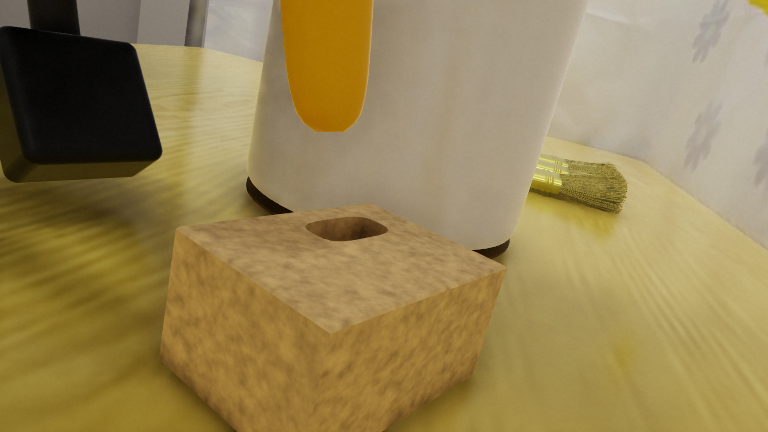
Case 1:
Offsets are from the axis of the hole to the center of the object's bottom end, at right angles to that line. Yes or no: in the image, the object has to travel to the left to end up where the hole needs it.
No
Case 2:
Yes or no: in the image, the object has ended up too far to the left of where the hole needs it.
Yes
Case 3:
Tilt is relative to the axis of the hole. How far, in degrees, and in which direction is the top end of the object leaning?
13° to the left
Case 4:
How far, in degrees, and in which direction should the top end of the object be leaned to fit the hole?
13° to the right
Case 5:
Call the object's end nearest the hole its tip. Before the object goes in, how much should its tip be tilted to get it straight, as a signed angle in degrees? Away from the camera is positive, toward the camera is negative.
+10°
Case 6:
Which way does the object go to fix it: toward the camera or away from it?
Away from the camera, 11 mm.
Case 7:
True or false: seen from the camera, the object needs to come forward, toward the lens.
False
